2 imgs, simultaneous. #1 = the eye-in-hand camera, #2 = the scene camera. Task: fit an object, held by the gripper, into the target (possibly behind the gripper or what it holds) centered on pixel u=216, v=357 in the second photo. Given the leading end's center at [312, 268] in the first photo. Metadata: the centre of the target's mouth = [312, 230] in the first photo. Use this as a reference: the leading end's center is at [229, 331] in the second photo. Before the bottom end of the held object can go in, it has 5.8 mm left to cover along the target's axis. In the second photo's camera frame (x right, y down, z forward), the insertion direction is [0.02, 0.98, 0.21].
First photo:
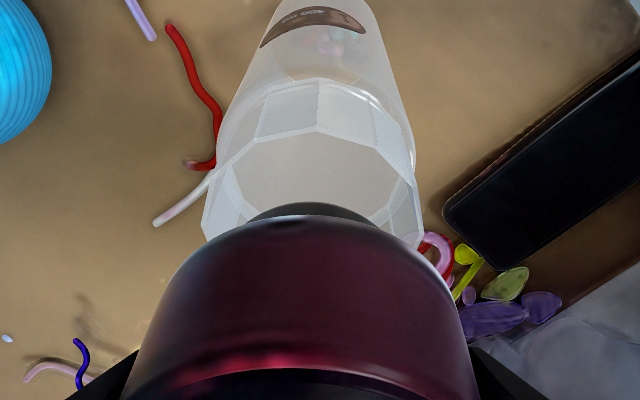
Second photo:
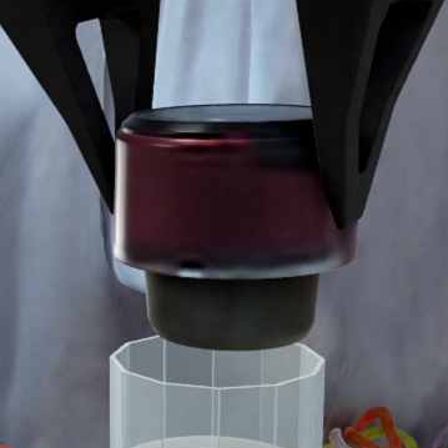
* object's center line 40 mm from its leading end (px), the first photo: [305, 390]

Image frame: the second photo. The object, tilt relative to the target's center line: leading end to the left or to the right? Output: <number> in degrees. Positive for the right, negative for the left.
0
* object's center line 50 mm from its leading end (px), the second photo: [232, 164]

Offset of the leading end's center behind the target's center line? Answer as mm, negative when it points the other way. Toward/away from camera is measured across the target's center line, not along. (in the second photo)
8.2

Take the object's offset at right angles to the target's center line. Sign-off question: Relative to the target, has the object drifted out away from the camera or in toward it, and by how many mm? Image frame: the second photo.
Out away from the camera, 8.2 mm
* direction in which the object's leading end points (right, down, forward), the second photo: [0.02, 0.98, 0.21]
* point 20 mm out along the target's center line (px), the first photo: [309, 277]
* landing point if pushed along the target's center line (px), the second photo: [229, 350]
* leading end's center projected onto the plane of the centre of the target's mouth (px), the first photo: [313, 255]
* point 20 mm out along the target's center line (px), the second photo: [217, 291]
